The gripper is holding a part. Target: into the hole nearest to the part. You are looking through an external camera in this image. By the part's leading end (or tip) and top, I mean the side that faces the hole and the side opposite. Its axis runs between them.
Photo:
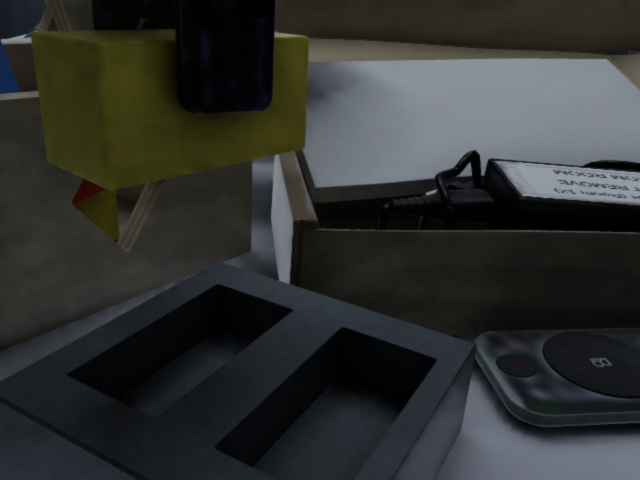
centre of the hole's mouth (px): [191, 338]
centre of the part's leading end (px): [186, 155]
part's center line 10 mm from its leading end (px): [184, 115]
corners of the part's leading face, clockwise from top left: [46, 163], [238, 130], [306, 149], [109, 192]
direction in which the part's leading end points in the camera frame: [-0.04, 0.92, 0.38]
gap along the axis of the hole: 50.4 mm
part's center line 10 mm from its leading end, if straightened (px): [184, 115]
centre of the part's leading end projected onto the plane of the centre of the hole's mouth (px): [192, 328]
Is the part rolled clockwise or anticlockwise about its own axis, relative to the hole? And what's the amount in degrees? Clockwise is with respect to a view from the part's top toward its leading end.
clockwise, 13 degrees
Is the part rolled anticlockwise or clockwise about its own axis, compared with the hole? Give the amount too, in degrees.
clockwise, 13 degrees
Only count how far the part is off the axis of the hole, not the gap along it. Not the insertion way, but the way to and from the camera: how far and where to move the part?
5.6 mm closer to the camera
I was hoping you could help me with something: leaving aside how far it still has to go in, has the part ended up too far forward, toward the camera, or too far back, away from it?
back
